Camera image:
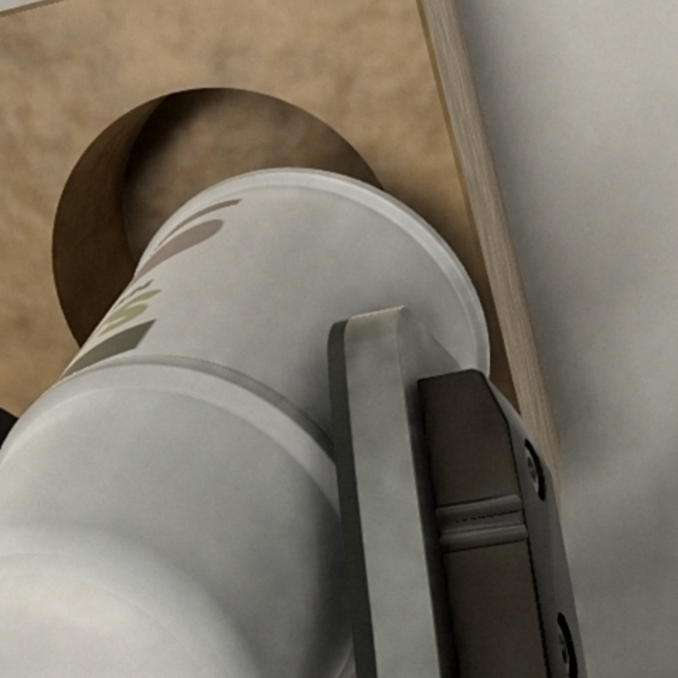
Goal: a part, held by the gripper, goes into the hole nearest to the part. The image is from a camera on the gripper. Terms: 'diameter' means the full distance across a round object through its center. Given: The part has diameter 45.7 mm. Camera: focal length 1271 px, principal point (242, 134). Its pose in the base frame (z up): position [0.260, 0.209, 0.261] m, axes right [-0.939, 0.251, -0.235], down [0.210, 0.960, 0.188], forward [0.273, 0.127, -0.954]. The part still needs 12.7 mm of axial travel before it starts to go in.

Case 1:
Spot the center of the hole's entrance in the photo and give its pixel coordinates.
(223, 268)

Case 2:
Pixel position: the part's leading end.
(304, 342)

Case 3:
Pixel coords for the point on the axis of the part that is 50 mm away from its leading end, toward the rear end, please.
(165, 569)

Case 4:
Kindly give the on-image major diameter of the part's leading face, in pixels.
370 px

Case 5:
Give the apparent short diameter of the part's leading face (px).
325 px

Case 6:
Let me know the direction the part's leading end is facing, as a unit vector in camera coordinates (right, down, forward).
[0.29, -0.25, 0.92]

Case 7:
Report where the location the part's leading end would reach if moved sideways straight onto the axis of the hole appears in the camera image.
(198, 297)

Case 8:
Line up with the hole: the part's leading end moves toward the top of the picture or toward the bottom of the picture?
up

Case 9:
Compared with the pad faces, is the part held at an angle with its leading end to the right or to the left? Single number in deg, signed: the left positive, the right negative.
+0.3

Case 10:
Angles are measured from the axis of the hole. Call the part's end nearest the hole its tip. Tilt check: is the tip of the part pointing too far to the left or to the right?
right

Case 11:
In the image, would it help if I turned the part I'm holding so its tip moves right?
No

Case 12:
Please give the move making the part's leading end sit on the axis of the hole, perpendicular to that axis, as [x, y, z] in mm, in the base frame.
[12.0, -8.2, 0.0]

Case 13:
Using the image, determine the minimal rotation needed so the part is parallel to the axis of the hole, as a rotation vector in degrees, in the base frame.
[3, -4, 0]

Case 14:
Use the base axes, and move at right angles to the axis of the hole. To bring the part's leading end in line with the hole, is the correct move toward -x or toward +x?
+x

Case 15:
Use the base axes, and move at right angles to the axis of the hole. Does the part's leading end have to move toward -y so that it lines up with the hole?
yes

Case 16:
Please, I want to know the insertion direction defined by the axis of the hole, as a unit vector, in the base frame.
[0.00, 0.00, -1.00]

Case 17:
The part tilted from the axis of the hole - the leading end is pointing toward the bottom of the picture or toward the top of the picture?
up
